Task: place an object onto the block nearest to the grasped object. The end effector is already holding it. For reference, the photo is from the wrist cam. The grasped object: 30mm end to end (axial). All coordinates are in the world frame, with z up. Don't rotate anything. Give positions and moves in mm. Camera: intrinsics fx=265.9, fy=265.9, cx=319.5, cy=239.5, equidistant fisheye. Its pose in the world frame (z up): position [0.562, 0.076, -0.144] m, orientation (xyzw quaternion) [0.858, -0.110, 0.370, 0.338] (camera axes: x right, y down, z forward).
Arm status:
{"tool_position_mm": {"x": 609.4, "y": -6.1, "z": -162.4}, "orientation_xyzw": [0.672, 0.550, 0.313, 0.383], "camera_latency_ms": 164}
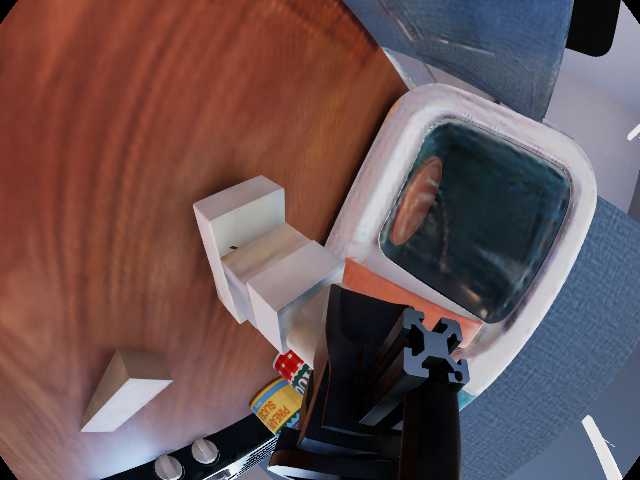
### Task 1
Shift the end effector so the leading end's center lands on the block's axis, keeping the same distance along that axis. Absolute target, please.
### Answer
{"x": 608.3, "y": -3.9, "z": -162.4}

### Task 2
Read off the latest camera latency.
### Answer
164 ms
